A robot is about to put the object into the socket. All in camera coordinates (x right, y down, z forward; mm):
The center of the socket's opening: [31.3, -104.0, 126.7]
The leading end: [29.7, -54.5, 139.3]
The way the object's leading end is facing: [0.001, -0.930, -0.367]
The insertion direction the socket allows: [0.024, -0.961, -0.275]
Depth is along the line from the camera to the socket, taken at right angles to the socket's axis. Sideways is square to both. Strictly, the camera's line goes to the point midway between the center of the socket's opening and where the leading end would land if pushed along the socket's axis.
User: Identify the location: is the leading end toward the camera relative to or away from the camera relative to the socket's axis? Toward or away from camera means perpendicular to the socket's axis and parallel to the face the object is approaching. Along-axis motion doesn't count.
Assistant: Toward
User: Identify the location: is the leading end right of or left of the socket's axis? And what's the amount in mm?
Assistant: Left, 0.1 mm
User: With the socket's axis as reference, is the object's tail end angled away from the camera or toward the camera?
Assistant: Away
